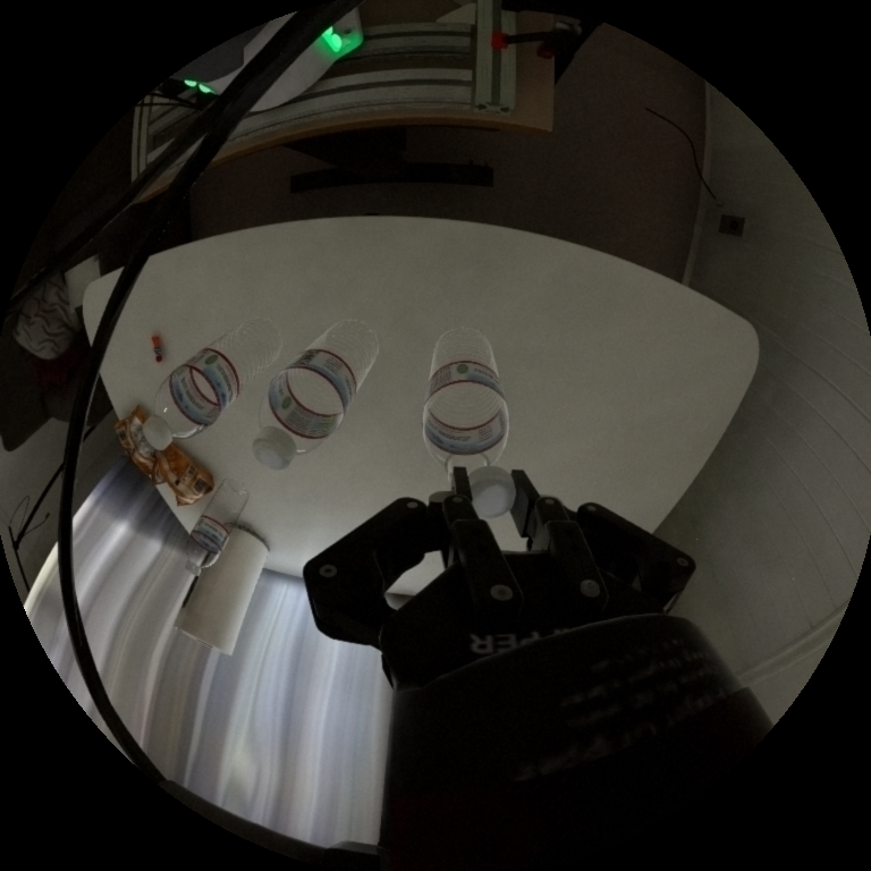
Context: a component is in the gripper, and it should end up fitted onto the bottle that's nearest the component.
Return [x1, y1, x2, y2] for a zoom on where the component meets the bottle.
[430, 430, 550, 550]
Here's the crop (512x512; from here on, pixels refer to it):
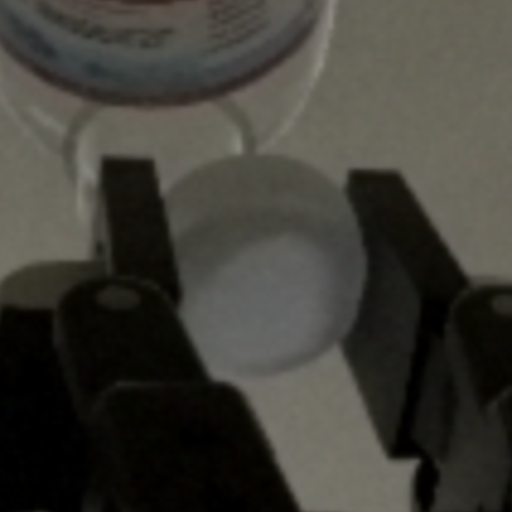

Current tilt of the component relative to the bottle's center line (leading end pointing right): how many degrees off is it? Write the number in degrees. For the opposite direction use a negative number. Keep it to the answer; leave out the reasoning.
-3

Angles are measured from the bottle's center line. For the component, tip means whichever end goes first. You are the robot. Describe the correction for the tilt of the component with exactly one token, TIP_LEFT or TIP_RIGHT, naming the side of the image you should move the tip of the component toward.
TIP_RIGHT

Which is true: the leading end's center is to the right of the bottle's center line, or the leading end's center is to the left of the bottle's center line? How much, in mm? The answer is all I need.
11.1 mm right

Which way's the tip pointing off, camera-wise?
Away from the camera.

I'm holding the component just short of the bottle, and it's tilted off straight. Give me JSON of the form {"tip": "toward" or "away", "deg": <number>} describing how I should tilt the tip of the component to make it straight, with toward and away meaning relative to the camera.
{"tip": "toward", "deg": 12}

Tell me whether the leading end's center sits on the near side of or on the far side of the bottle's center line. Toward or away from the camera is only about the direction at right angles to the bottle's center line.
Near side
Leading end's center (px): (248, 245)
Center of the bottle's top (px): (161, 205)
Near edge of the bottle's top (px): (155, 144)
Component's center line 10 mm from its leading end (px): (257, 292)
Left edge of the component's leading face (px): (138, 256)
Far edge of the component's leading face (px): (252, 330)
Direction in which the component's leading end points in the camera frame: [0.03, -0.43, 0.90]
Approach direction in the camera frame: [0.05, -0.61, 0.79]

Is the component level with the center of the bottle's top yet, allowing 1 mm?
No
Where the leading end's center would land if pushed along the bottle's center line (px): (242, 186)
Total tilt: 12°
